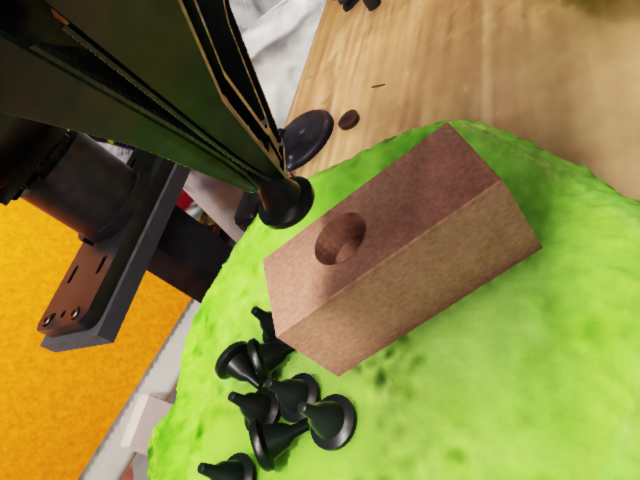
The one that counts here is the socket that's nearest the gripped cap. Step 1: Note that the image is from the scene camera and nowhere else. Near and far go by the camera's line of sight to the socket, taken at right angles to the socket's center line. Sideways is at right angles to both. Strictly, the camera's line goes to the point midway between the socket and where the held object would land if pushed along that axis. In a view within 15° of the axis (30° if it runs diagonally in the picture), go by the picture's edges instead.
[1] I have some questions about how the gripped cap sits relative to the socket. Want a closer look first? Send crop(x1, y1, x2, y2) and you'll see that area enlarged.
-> crop(240, 170, 410, 340)
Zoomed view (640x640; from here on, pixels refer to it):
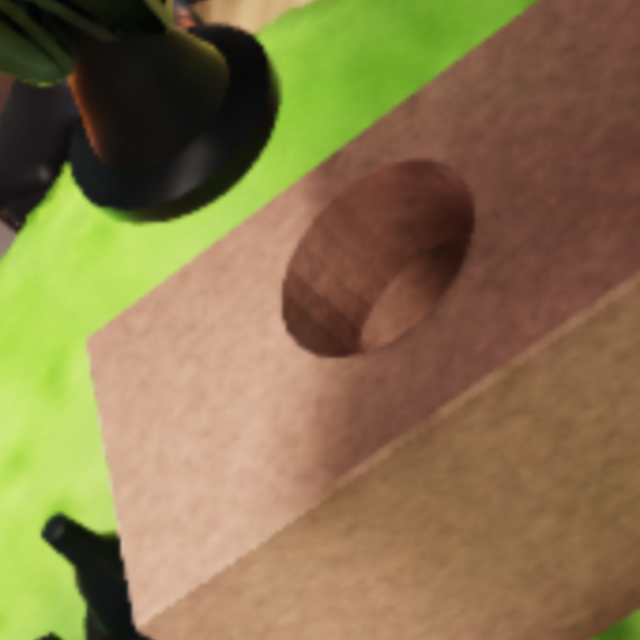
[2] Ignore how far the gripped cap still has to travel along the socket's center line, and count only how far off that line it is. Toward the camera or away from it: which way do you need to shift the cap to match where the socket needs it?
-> Away
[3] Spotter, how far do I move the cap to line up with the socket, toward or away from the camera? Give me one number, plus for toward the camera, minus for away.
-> -2 mm
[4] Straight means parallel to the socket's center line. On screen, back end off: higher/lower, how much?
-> Higher, 6°
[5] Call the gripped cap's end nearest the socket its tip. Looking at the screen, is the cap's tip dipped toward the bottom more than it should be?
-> Yes
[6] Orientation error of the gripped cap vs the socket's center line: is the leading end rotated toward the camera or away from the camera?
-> Away
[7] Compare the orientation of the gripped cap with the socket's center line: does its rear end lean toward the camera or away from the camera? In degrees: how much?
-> Toward, 7°
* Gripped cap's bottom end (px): [187, 138]
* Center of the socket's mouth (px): [374, 256]
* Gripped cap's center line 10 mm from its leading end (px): [109, 46]
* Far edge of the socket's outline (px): [322, 209]
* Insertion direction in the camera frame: [0.59, 0.54, 0.60]
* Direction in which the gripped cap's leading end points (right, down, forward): [0.47, 0.55, 0.69]
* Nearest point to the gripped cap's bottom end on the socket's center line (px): [205, 95]
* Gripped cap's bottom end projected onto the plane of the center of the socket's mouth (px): [360, 296]
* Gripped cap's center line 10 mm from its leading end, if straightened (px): [91, 49]
